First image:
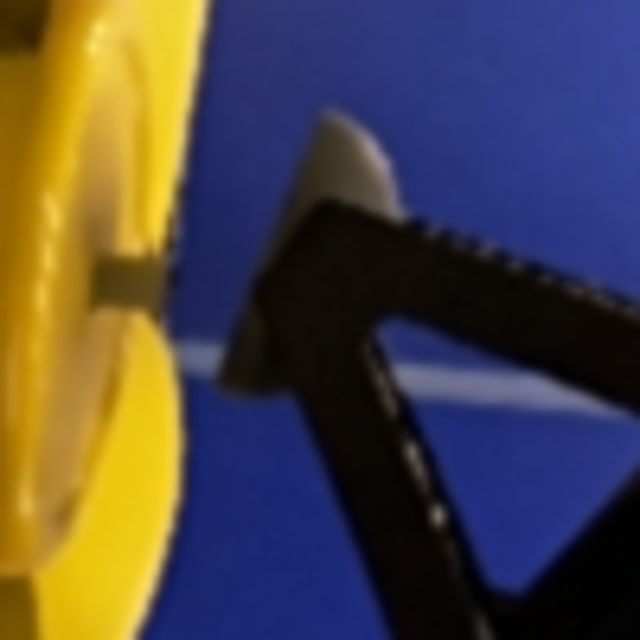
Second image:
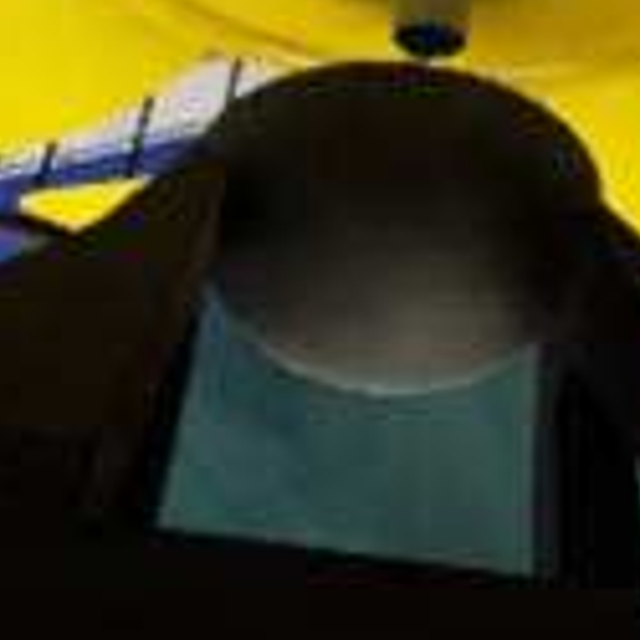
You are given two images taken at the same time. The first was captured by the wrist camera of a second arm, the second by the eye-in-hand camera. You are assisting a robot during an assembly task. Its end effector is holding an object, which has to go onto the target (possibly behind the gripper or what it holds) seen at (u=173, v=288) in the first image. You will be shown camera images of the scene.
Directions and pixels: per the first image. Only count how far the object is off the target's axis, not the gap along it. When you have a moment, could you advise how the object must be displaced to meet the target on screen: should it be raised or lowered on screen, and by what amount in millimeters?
Lowered, 6.0 mm
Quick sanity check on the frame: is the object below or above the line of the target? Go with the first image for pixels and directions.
Above
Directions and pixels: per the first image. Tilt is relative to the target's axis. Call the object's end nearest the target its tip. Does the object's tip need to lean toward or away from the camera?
It needs to lean away from the camera.
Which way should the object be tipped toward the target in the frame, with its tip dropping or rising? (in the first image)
dropping
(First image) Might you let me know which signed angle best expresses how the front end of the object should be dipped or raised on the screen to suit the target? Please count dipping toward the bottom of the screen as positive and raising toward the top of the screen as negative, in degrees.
+15°
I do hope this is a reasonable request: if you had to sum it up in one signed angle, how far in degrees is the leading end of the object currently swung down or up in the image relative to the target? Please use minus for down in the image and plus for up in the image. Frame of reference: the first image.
+15°
